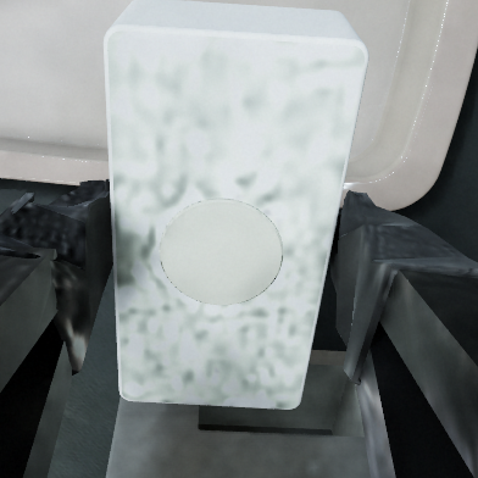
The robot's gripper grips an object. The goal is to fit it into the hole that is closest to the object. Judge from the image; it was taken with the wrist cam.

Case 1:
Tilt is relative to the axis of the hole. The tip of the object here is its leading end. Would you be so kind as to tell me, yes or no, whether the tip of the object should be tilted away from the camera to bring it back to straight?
Yes
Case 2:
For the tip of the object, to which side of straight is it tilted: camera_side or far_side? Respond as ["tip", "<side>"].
["tip", "camera_side"]
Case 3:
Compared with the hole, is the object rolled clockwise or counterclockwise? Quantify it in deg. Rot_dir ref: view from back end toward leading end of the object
Clockwise, 1°
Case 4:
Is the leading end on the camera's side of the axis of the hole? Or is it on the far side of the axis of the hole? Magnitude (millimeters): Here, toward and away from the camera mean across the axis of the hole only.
Camera's side, 5.0 mm
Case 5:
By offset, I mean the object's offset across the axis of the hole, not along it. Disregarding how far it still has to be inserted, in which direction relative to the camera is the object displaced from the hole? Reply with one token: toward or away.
toward
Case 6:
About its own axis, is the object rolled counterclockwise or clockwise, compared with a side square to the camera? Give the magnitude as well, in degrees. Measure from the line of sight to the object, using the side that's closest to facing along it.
0°
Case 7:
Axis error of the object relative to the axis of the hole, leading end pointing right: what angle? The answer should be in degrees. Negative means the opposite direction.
+1
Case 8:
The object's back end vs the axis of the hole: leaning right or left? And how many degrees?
Left, 1°
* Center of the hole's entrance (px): (279, 395)
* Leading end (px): (211, 371)
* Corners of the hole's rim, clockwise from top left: (201, 358), (351, 366), (366, 437), (197, 430)
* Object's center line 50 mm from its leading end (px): (224, 151)
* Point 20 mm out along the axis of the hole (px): (291, 334)
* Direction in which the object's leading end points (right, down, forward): [-0.06, 0.80, 0.60]
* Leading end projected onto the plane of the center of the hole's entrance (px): (209, 402)
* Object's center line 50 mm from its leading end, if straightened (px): (227, 161)
